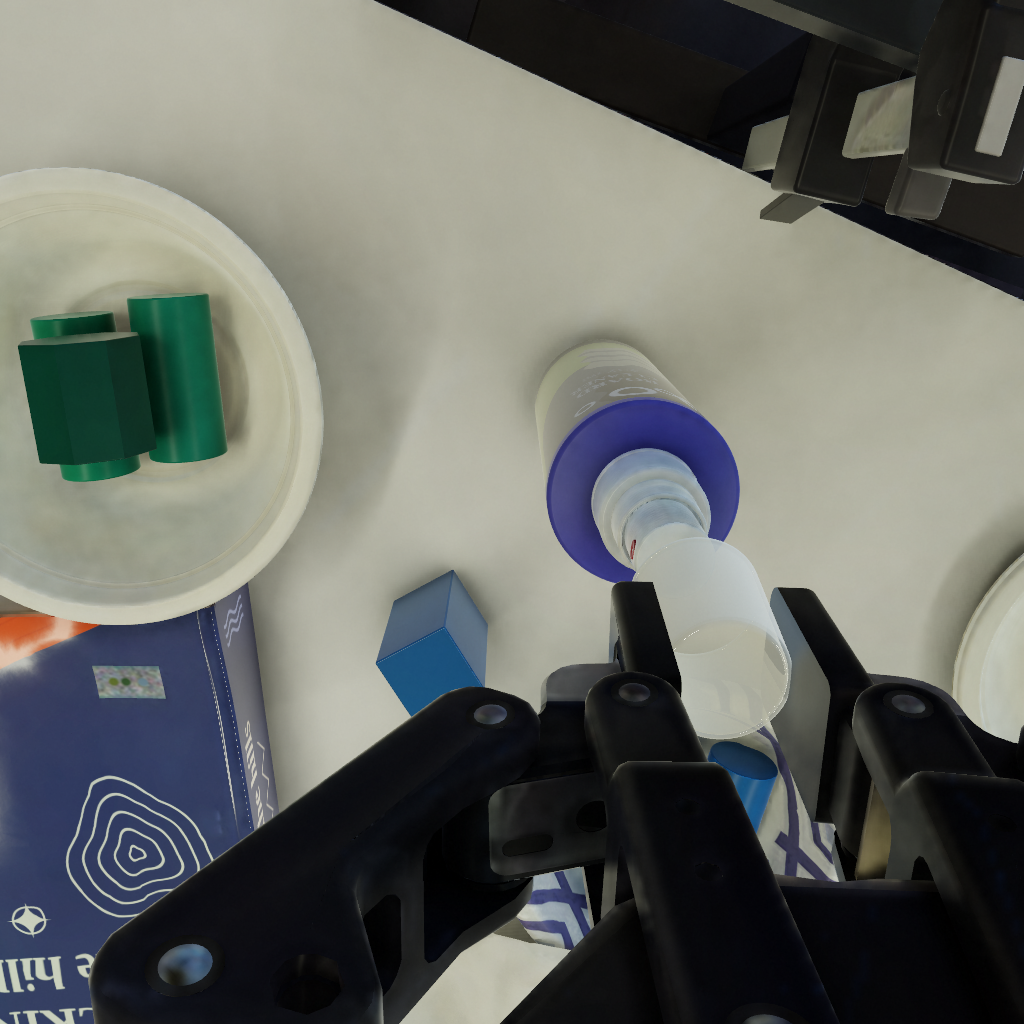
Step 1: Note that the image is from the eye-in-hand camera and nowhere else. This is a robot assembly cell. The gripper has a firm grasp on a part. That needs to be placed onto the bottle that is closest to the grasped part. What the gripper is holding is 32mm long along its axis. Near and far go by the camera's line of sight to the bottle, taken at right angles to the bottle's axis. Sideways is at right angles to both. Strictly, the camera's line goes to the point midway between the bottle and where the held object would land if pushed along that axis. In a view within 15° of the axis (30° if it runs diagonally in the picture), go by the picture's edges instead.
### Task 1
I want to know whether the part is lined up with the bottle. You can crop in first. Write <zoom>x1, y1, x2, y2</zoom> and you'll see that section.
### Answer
<zoom>540, 470, 830, 760</zoom>
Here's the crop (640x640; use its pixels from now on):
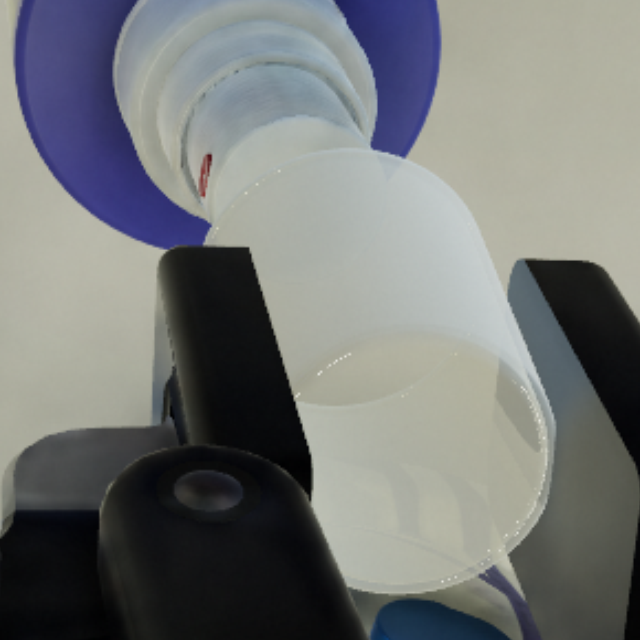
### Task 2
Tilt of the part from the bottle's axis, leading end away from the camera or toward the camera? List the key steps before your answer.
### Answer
If it were straight, the part would be seen about 24° from end-on
It's seen about 26° from end-on
Its back end leans 26 - 24 = 2° away from the camera, so its leading end points toward the camera
Answer: toward
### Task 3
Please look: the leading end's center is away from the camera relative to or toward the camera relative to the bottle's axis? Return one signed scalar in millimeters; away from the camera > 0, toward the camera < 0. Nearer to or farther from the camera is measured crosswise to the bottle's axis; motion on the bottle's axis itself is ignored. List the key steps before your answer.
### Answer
Leading end at [340, 283], bottle at [299, 203]
Gap along the axis ≈ 26.0 mm
Pushed straight on, it lands at [293, 182]
Its miss has a component of 21.2 px toward the camera
Scale that way ≈ 9.77 px/mm
Offset = 21.2 / 9.77 = 2.2 mm
Answer: -2.2
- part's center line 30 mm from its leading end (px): [404, 457]
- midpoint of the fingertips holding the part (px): [367, 359]
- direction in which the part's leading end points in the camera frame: [0.02, -0.33, 0.94]
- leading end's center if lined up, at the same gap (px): [346, 306]
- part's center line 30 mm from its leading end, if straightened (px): [414, 439]
